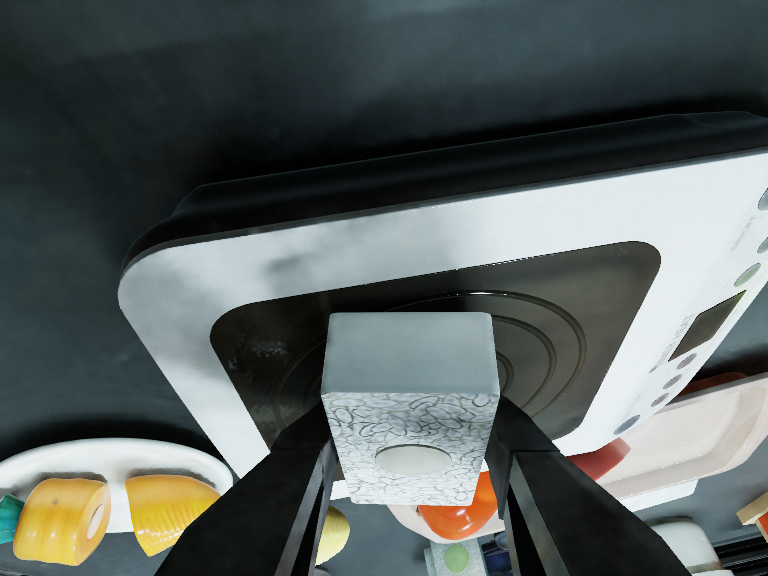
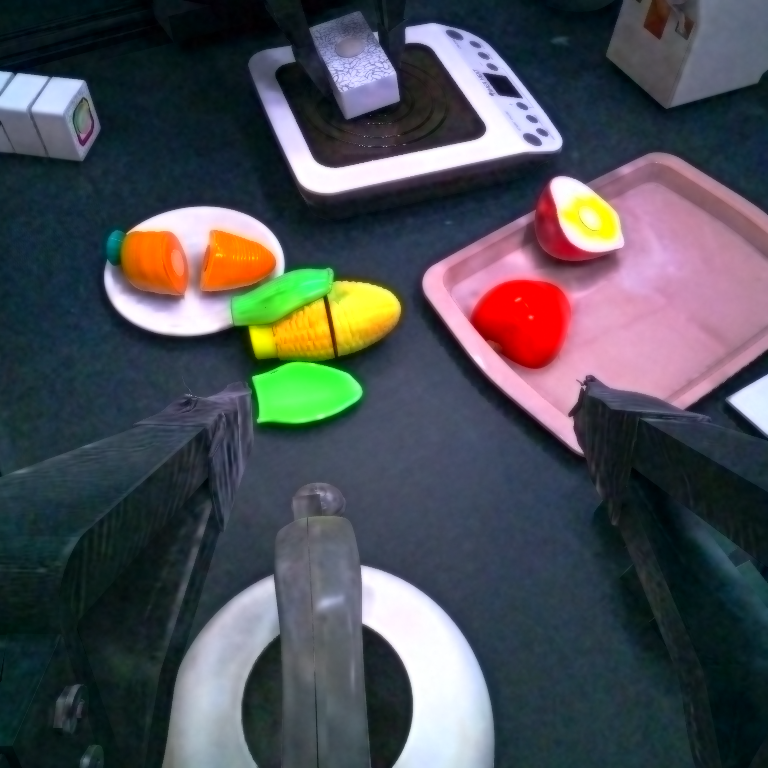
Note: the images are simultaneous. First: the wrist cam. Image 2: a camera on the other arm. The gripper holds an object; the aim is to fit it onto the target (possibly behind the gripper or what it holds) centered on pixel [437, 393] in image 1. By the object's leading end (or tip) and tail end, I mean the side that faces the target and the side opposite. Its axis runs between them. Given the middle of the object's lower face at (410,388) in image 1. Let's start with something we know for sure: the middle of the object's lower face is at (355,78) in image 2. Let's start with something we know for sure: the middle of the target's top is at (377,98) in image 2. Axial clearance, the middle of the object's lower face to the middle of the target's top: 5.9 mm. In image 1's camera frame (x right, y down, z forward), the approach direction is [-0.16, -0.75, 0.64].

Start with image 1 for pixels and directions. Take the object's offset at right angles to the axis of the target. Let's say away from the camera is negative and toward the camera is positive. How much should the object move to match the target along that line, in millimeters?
-17.9 mm
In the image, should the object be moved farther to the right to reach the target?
Yes
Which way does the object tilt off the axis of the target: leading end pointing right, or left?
right
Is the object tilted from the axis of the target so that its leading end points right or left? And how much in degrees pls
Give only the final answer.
right, 11°
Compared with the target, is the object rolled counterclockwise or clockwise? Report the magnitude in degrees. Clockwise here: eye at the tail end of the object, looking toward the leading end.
clockwise, 1°
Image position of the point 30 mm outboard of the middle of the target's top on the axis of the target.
(461,490)
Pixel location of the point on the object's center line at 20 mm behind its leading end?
(410,458)
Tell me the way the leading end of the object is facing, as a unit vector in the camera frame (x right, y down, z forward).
[0.03, -0.77, 0.63]
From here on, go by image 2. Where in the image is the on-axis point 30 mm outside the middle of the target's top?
(379,54)
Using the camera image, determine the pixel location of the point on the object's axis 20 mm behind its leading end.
(350,50)
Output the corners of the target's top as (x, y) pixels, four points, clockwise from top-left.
(239,52), (434,21), (529,150), (304,198)
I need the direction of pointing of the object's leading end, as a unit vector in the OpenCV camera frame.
[0.13, 0.49, 0.86]
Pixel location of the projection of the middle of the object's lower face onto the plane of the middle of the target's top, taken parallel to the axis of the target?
(355,86)
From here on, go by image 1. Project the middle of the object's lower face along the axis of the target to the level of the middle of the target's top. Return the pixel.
(406,370)
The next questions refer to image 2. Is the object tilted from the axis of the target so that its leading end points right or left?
right
